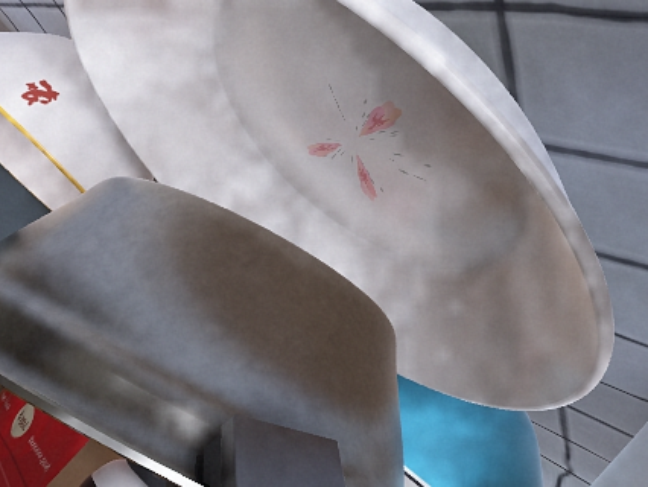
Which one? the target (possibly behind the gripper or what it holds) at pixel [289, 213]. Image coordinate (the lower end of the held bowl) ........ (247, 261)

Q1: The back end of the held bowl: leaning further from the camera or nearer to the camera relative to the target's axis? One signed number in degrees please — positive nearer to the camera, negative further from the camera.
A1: -3
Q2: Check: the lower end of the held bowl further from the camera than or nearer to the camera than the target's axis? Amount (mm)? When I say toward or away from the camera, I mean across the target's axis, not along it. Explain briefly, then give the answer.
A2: Leading end at (247, 261), target at (289, 213)
Gap along the axis ≈ 18.2 mm
Pushed straight in, it lands at (282, 221)
Its miss has a component of 9.9 px further from the camera
Scale that way ≈ 1.08 px/mm
Offset = 9.9 / 1.08 = 9.2 mm
=> further, 9.2 mm
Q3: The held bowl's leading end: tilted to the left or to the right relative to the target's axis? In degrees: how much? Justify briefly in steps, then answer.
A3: Leading end at (247, 261)
50 mm back along its center line: (171, 405)
If it were straight, that would be at (140, 383)
The difference has a component of 37.5 px to the right
At about 3.34 px/mm, that's 37.5 / 3.34 = 11.2 mm
Its back end leans asin(11.2 / 50) = 13° that way, so its leading end points to the left
=> left, 13 degrees
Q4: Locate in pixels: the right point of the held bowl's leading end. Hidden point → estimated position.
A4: (383, 335)
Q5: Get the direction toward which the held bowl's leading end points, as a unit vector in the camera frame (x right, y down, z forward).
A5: [0.46, -0.86, 0.23]
